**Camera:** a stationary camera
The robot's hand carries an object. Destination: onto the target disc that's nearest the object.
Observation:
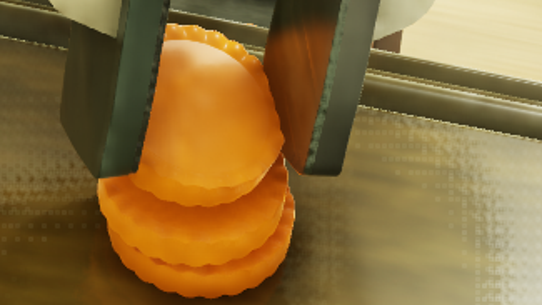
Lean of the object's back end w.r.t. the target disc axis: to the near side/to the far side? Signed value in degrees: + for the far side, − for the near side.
-8.6
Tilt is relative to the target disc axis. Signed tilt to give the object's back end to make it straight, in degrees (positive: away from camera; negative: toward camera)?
+8.6°
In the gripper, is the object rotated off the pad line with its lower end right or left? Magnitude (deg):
right, 0.2°
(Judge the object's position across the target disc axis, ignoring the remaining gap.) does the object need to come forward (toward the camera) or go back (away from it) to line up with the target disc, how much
forward, 3 mm
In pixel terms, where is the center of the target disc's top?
(195, 169)
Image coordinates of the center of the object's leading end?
(183, 124)
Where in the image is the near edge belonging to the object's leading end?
(168, 203)
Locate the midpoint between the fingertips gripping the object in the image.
(198, 150)
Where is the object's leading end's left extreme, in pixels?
(92, 98)
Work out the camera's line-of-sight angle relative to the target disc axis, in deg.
41.9°
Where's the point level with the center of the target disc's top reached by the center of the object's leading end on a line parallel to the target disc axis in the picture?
(179, 154)
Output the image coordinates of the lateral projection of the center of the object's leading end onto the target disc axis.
(199, 139)
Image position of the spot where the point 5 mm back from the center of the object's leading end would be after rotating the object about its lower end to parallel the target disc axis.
(186, 104)
